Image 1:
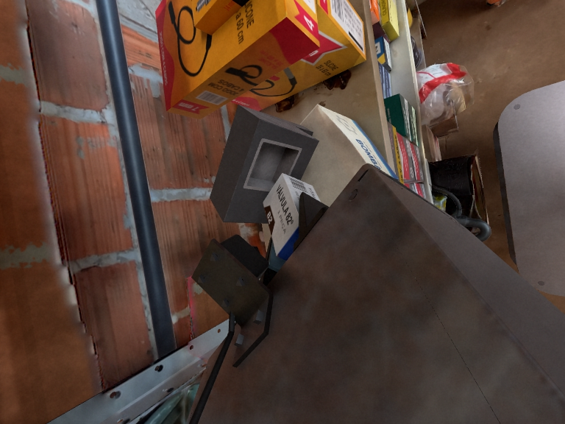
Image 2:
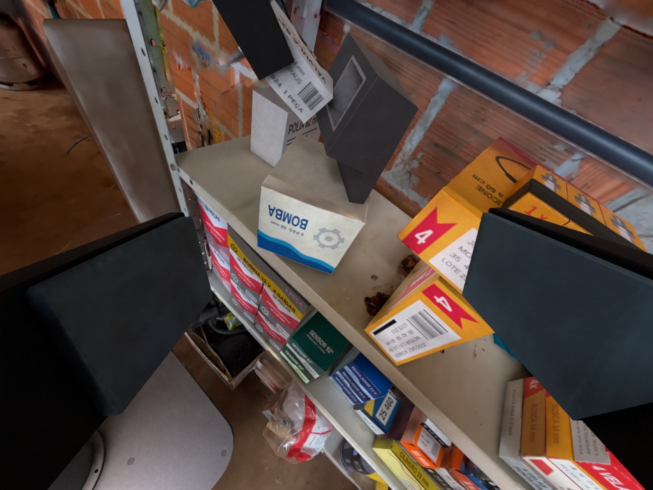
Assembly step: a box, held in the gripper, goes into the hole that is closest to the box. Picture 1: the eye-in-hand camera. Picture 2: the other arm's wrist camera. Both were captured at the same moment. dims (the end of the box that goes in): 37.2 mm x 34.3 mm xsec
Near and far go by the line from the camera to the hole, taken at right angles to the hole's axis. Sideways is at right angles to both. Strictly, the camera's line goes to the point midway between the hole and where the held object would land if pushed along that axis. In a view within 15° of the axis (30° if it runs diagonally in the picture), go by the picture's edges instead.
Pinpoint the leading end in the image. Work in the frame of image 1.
[287, 194]
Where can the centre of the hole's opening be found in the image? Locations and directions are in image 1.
[273, 167]
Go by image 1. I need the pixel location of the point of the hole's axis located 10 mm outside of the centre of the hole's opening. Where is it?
[278, 172]
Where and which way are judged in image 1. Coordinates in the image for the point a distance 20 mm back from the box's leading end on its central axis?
[291, 206]
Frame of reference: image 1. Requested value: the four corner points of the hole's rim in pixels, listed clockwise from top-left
[263, 140], [299, 150], [281, 190], [246, 185]
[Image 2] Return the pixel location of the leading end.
[318, 101]
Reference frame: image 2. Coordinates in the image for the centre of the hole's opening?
[343, 93]
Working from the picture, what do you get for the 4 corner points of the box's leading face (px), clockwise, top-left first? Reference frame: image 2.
[305, 104], [333, 79], [333, 98], [303, 124]
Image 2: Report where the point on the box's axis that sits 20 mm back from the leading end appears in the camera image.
[303, 82]
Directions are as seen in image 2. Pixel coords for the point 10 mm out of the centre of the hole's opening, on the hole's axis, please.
[333, 87]
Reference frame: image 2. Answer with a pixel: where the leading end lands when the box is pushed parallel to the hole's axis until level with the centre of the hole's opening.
[325, 106]
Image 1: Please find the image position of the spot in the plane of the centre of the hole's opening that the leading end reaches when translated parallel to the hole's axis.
[283, 189]
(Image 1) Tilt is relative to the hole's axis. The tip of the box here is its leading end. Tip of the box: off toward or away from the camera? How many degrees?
Away, 15°
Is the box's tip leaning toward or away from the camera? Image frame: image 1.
It's leaning away from the camera.
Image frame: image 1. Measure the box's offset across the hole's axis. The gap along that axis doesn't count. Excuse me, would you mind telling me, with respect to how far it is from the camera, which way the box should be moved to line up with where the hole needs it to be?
Nearer the camera
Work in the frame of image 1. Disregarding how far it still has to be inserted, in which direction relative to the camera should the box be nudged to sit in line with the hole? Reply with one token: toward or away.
toward
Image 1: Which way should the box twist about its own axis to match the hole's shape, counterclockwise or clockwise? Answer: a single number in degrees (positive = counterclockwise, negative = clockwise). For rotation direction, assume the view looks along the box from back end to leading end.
6
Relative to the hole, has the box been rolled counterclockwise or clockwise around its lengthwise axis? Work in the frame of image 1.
clockwise
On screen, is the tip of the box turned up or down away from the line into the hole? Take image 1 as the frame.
up
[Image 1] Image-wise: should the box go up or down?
Up
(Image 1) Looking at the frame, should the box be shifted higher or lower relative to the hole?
Higher
